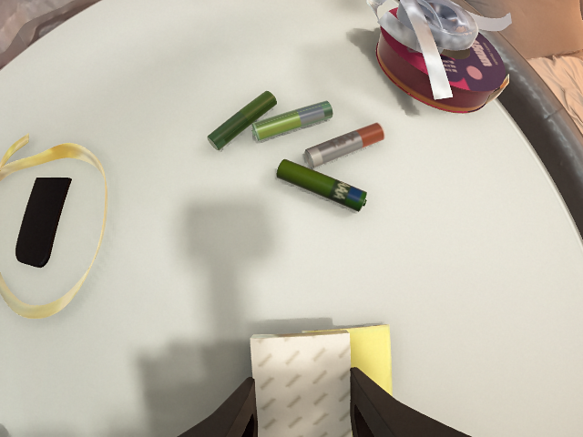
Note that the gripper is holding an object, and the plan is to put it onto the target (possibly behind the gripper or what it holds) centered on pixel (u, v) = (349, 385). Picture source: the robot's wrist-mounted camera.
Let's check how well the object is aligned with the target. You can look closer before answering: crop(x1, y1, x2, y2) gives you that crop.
crop(160, 117, 480, 437)
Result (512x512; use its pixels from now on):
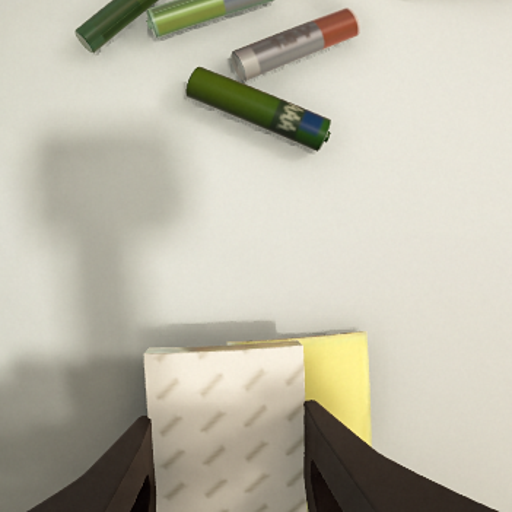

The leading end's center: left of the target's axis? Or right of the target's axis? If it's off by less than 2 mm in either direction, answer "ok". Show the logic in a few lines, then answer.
Leading end at [228, 440], target at [302, 429]
Gap along the axis ≈ 7.7 mm
Pushed straight on, it lands at [228, 433]
Its miss has a component of 74.2 px left
Scale that way ≈ 3.82 px/mm
Offset = 74.2 / 3.82 = 19.4 mm
So: Left

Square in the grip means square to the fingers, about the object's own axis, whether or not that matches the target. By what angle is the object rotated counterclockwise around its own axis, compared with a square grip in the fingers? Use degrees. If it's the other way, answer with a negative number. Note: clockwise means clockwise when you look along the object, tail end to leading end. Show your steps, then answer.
Across its leading end, its midline runs from [155, 442] to [301, 434]
Square in the fingers, that would run from [155, 441] to [301, 435]
So it's rolled about 1° counterclockwise
So: +1

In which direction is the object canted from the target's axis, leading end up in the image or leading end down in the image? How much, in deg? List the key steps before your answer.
Leading end at [228, 440]
10 mm back along its center line: [228, 455]
If it were straight, that would be at [228, 451]
The difference has a component of 4.9 px down in the image
At about 4.01 px/mm, that's 4.9 / 4.01 = 1.2 mm
Its tail end leans asin(1.2 / 10) = 7° that way, so its leading end points up in the image
So: 7° up

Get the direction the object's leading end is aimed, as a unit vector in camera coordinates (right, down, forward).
[0.02, 0.21, 0.98]

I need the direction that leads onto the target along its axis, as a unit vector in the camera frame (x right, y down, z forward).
[0.03, 0.33, 0.94]
